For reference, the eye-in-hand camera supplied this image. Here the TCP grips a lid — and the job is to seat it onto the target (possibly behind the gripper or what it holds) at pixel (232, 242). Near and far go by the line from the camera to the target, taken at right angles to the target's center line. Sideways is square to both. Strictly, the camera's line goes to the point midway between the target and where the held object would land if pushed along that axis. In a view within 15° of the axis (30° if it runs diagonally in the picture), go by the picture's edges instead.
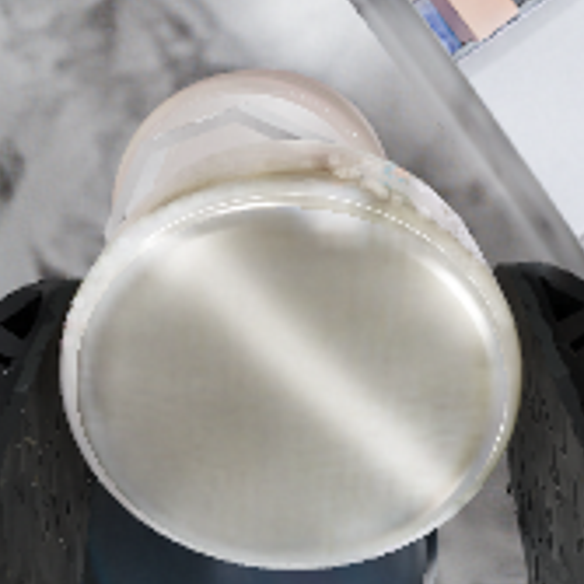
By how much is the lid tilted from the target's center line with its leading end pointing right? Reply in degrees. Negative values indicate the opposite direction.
-6.7
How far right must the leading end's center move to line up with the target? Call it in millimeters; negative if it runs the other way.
-8.7
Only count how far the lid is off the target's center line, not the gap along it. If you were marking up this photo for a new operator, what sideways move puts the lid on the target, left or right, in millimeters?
Left, 8.7 mm
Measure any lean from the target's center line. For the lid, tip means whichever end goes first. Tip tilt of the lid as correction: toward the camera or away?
As correction, the tip should be tilted 5.0° away from the camera.
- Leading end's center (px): (293, 328)
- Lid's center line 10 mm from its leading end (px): (290, 389)
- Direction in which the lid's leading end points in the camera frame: [-0.02, -0.22, 0.98]
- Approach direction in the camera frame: [0.05, -0.09, 0.99]
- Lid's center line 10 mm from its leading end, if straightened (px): (280, 374)
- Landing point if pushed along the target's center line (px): (307, 273)
